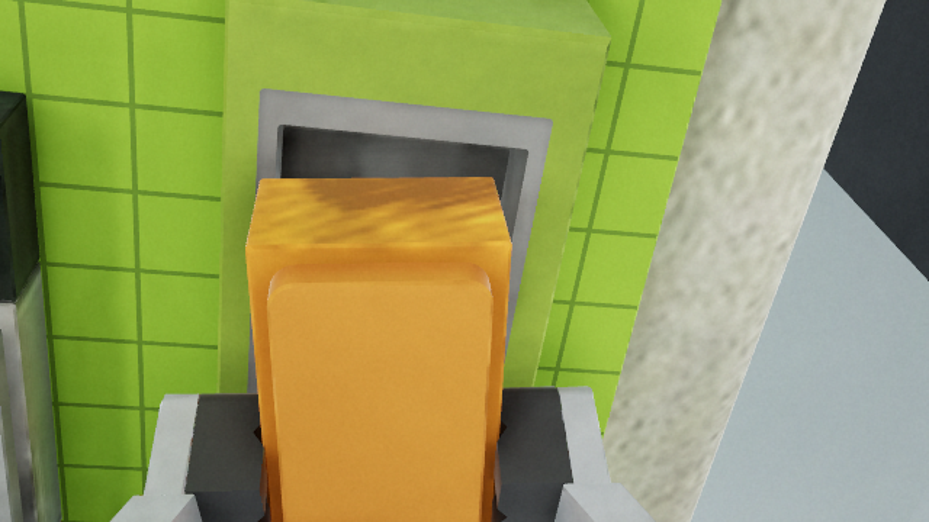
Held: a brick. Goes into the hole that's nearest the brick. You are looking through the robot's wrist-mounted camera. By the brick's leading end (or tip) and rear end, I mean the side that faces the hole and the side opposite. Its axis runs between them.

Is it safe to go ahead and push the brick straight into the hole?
No. Roll the brick 6 degrees clockwise, as seen from its rear end. Then push it straight in.
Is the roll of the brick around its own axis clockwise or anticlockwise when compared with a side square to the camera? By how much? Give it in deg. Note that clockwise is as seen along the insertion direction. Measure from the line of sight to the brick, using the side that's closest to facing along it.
clockwise, 1 degree
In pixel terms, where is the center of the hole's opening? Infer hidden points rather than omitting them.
(381, 332)
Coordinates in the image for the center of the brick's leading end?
(380, 368)
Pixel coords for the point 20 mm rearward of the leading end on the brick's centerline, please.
(382, 456)
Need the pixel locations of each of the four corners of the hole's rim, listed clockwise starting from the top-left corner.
(277, 124), (529, 149), (462, 494), (258, 485)
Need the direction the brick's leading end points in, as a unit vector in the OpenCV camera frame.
[-0.09, -0.49, 0.86]
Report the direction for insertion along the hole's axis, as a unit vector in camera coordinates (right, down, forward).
[-0.08, -0.51, 0.86]
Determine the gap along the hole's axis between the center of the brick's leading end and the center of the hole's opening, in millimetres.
9.7 mm
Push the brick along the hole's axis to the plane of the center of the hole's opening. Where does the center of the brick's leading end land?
(379, 331)
